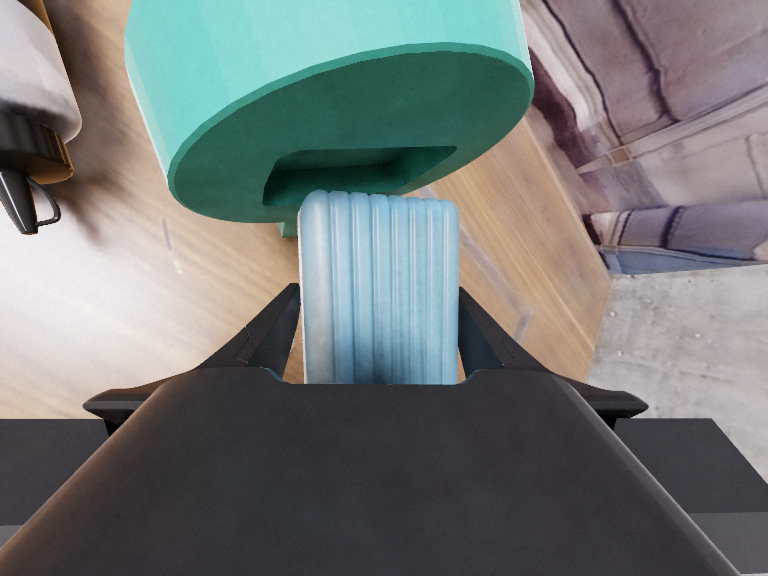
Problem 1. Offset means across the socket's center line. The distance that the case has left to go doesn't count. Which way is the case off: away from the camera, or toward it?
away
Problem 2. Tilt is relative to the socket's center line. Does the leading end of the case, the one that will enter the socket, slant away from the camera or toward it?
away
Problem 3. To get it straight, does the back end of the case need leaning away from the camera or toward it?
Away from the camera
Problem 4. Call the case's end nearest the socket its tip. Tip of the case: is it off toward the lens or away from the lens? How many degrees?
Away from the lens, 2°
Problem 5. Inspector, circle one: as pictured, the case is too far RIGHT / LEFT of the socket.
Right
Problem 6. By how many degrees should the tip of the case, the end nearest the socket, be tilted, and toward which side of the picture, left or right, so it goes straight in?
15° to the left
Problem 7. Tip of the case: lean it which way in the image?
Left
